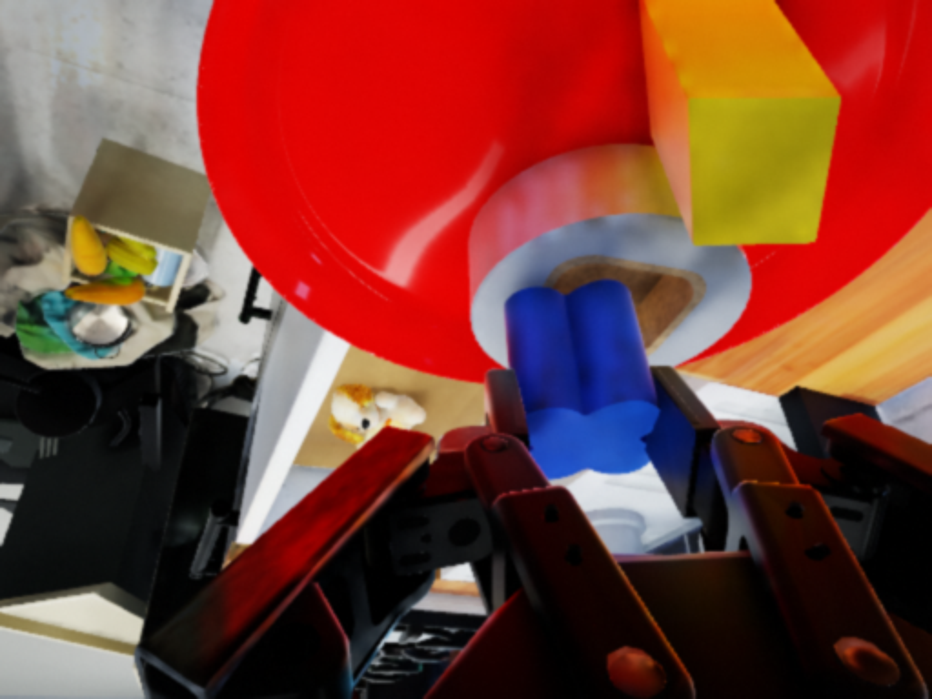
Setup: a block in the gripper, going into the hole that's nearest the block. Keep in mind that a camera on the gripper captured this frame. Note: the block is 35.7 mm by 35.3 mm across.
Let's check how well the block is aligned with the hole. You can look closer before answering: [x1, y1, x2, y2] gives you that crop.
[370, 120, 810, 560]
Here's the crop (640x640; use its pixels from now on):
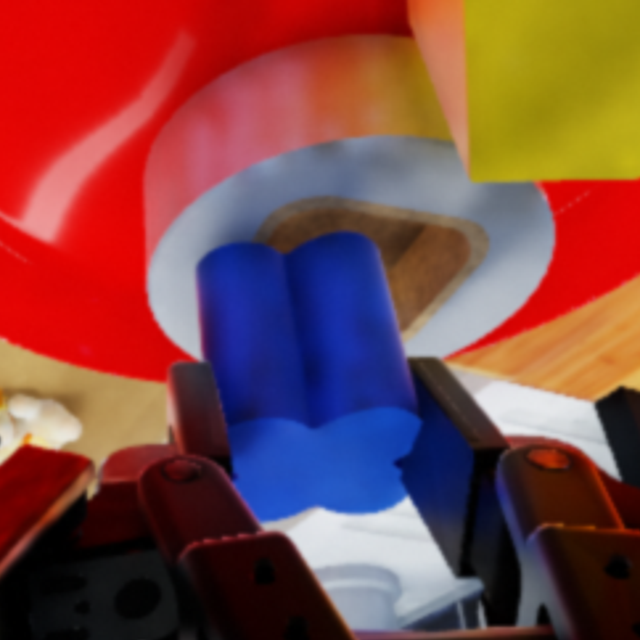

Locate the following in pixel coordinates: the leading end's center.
(286, 298)

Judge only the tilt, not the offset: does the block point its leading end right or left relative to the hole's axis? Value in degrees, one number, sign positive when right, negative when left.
-2

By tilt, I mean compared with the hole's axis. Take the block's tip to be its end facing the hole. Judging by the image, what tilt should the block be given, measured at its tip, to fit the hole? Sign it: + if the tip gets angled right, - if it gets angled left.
2°

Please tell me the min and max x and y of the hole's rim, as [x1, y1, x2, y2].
[216, 199, 491, 351]

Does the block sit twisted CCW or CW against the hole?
It sits twisted 22° CCW.

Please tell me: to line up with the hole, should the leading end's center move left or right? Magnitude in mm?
11.9 mm right

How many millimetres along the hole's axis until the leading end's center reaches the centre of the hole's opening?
1.8 mm

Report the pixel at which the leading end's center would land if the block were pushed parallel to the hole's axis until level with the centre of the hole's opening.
(285, 291)

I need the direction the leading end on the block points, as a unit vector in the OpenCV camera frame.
[-0.03, -0.78, 0.63]

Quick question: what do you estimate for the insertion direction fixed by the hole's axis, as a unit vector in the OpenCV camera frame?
[-0.02, -0.83, 0.56]

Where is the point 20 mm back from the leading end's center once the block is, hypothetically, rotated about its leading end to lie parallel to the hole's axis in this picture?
(298, 385)

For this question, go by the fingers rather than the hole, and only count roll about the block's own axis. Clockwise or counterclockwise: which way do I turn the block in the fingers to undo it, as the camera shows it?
clockwise

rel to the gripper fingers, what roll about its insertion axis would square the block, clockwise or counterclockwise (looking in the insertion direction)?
clockwise

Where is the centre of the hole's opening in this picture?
(345, 283)

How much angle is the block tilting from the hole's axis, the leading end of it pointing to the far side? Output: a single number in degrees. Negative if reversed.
5

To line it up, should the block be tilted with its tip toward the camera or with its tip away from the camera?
Tilt it 5° with its tip toward the camera.

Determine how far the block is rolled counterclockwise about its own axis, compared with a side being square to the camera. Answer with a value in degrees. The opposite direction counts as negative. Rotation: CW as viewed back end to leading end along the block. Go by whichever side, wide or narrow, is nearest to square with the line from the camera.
-6

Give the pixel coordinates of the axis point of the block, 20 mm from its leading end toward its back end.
(300, 380)

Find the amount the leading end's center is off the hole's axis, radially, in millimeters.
11.9

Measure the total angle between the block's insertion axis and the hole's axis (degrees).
5
